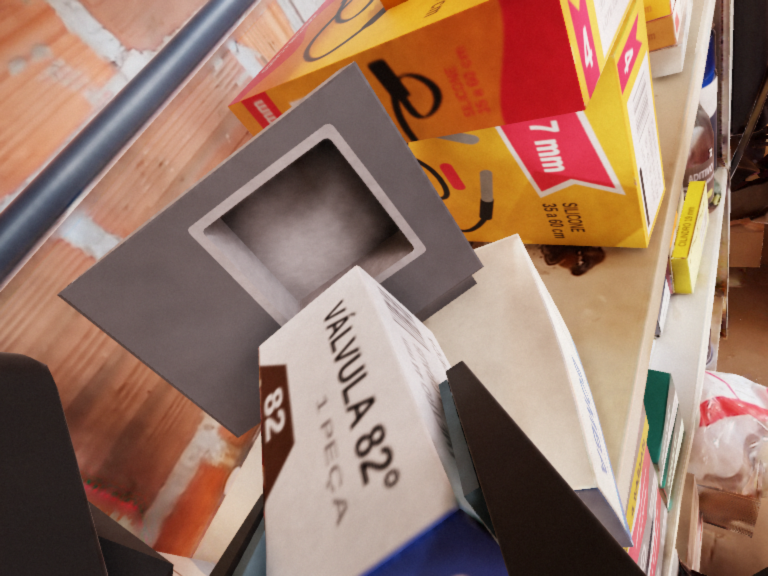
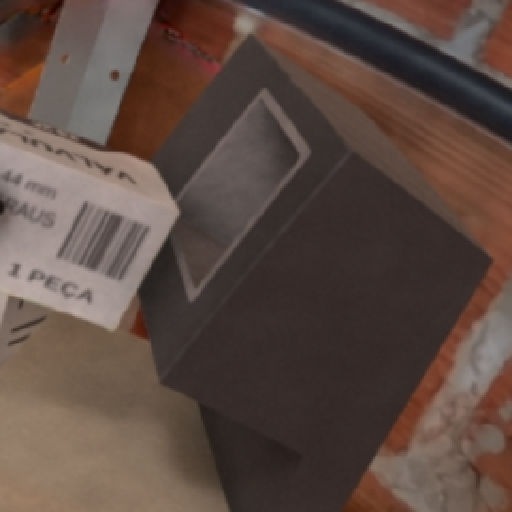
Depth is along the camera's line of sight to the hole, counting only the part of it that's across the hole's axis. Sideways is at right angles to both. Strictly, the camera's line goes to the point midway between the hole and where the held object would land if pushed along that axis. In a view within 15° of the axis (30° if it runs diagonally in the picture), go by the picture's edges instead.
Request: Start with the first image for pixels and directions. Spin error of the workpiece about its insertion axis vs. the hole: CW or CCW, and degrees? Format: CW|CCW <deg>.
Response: CCW 5
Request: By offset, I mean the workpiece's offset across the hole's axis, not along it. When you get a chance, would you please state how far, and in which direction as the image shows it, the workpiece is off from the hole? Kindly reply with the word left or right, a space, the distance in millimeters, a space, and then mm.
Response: right 5.1 mm
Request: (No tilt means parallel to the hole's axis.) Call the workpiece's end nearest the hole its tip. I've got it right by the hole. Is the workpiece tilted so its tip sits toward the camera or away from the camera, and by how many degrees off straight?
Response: Tip toward the camera, 5°
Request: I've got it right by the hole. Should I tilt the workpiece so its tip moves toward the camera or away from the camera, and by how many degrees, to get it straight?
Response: Tip away from the camera, 5°
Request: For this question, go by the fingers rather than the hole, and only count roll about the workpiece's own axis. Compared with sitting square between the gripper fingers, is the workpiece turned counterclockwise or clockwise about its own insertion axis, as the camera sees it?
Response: Counterclockwise
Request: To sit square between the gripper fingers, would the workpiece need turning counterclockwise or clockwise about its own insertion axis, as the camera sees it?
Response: Clockwise
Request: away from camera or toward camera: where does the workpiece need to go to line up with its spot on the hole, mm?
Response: toward camera, 28.4 mm
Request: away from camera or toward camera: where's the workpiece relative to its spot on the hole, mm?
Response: away from camera, 28.4 mm
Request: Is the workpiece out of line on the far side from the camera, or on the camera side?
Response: On the far side from the camera, 28.4 mm.
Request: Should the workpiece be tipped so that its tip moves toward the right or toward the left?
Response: Its tip should move toward the right.
